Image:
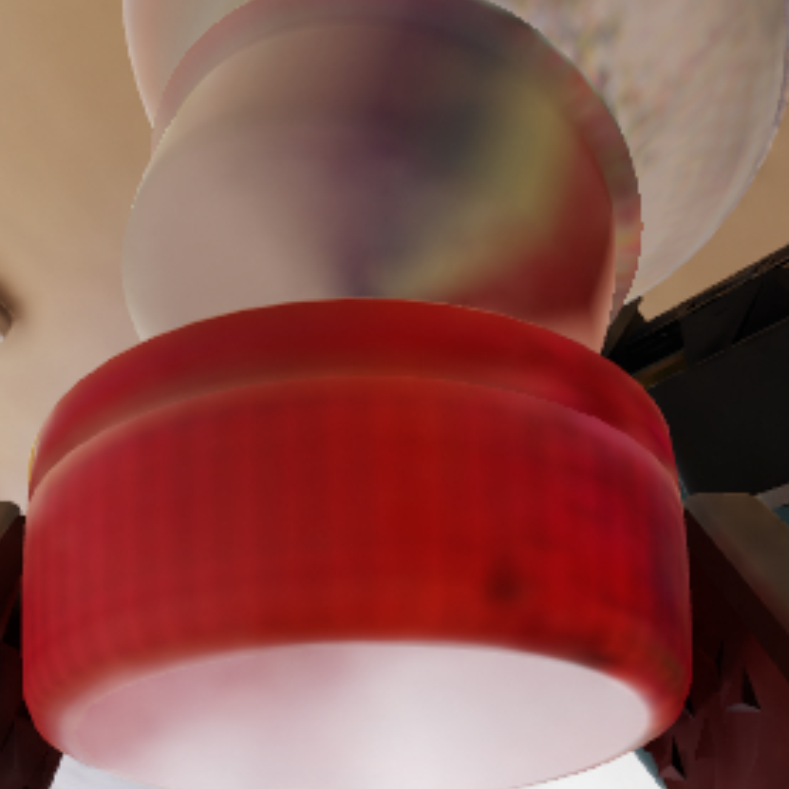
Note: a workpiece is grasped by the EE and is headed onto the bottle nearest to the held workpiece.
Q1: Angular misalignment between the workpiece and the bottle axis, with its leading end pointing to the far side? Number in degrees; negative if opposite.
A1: -5

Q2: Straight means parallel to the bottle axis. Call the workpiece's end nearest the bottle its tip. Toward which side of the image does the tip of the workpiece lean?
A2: Left

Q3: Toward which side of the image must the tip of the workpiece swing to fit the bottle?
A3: Right
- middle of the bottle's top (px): (351, 339)
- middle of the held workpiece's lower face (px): (355, 492)
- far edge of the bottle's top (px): (310, 476)
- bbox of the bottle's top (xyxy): [117, 118, 596, 490]
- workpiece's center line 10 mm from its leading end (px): (358, 631)
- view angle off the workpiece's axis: 61°
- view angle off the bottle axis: 47°
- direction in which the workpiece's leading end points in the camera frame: [-0.03, -0.91, 0.41]
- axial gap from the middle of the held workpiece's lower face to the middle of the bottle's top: 13.7 mm
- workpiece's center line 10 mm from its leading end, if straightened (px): (316, 617)
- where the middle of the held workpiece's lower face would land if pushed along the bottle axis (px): (399, 347)
